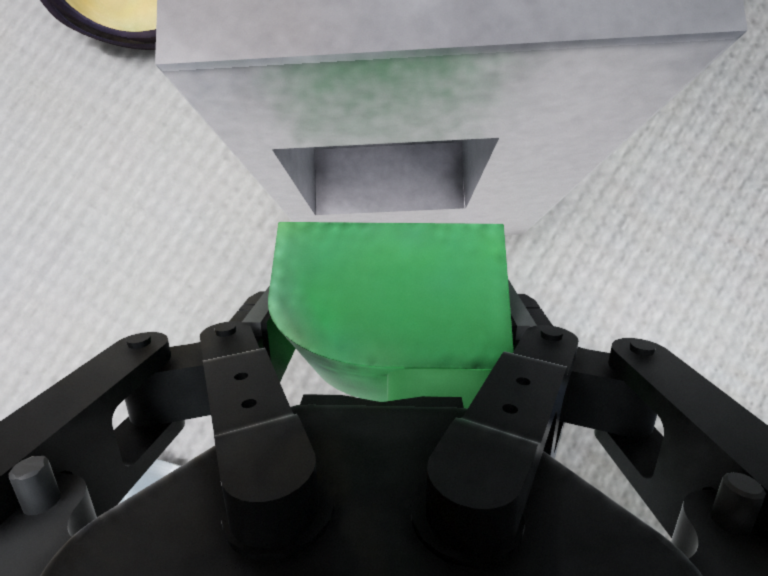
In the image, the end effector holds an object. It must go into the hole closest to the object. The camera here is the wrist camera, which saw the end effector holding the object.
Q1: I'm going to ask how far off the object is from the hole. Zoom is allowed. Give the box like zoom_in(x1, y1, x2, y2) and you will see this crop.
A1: zoom_in(190, 50, 590, 450)
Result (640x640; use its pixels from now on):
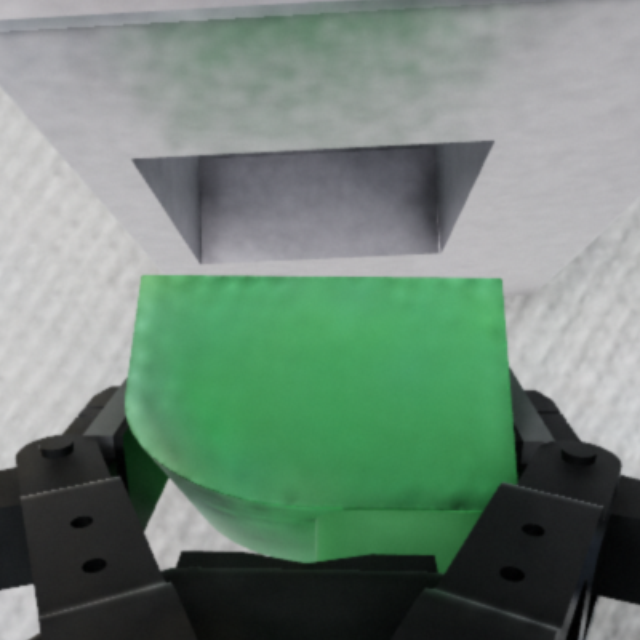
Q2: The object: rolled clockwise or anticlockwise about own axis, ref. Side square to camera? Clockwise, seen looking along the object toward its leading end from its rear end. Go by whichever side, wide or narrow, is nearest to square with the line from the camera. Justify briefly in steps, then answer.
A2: Across its leading end, its midline runs from (178, 349) to (470, 352)
Square to the camera, that would run from (177, 347) to (470, 354)
So it's rolled about 2° anticlockwise
=> Anticlockwise
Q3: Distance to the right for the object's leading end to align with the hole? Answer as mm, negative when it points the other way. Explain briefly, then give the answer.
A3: Leading end at (323, 350), hole at (316, 215)
Gap along the axis ≈ 29.7 mm
Pushed straight in, it lands at (318, 216)
Its miss has a component of 1.3 px to the right
Scale that way ≈ 4.59 px/mm
Offset = 1.3 / 4.59 = 0.3 mm
=> -0.3
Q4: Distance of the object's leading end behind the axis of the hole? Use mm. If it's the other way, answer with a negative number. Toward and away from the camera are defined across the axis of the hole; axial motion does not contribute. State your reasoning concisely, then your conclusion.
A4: Leading end at (323, 350), hole at (316, 215)
Gap along the axis ≈ 29.7 mm
Pushed straight in, it lands at (318, 216)
Its miss has a component of 1.6 px away from the viewer
Scale that way ≈ 1.62 px/mm
Offset = 1.6 / 1.62 = 1.0 mm
=> 1.0
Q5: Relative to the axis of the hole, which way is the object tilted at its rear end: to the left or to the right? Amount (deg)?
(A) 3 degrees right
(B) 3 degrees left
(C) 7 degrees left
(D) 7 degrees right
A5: B
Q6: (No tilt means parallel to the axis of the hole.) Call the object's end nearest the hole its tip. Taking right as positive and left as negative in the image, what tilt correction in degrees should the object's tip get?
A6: -3°
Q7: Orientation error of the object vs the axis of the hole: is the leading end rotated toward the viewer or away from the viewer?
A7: Away
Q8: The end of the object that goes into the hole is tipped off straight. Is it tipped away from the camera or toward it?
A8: away
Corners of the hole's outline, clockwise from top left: (130, 158), (495, 140), (441, 253), (200, 264)
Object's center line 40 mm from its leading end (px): (318, 540)
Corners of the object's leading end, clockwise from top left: (140, 273), (502, 276), (449, 404), (203, 400)
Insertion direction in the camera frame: [-0.04, -0.99, 0.13]
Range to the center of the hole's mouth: 16.1 cm
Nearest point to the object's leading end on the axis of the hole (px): (321, 350)
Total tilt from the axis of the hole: 15 degrees
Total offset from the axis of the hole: 1.0 mm
